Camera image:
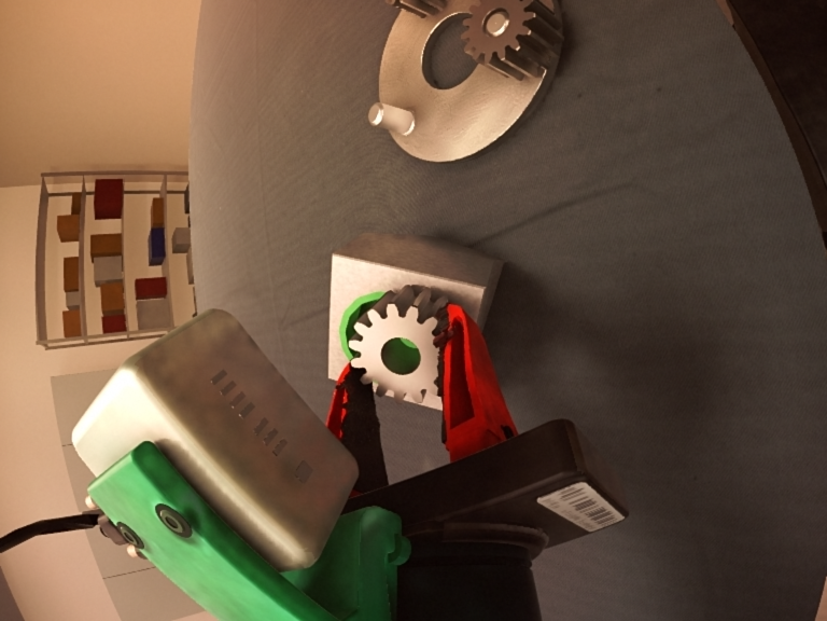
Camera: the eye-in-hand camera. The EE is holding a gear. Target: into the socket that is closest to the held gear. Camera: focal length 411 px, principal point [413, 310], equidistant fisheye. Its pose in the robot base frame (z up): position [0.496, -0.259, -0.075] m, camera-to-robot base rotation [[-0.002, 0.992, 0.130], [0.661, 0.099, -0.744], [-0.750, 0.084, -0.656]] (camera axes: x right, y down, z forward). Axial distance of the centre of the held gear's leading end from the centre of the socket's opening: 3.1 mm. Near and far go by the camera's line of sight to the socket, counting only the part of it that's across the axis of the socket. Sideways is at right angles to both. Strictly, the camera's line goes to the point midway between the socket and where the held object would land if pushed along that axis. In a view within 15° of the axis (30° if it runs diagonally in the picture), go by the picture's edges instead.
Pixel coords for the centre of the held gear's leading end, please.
[415, 331]
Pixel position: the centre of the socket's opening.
[389, 343]
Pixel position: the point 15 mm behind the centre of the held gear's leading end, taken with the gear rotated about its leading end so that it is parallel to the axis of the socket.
[405, 348]
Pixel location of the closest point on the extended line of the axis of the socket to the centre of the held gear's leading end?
[387, 346]
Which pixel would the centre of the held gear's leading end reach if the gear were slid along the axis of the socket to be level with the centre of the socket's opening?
[416, 328]
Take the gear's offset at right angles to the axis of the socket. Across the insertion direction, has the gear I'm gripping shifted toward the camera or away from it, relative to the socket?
It has shifted toward the camera.
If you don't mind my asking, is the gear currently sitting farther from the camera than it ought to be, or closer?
closer
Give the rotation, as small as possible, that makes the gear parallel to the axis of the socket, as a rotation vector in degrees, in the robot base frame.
[3, 4, -4]
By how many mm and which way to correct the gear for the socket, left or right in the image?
7 mm left
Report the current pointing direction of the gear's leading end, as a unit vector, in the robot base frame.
[-0.19, -0.57, -0.80]
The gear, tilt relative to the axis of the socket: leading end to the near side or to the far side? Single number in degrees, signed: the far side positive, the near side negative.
6.5
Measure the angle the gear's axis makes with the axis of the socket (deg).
6.6°
